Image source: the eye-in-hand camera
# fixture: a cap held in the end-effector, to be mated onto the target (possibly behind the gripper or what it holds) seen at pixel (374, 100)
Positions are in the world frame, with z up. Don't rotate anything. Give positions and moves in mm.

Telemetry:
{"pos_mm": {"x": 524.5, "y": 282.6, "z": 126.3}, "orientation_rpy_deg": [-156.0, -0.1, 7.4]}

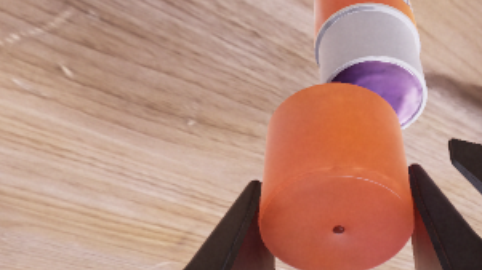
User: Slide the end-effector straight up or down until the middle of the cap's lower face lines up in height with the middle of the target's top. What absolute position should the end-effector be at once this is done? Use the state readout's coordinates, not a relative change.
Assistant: {"x": 524.5, "y": 282.6, "z": 110.8}

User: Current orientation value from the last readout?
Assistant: [-156.0, -0.1, 7.4]
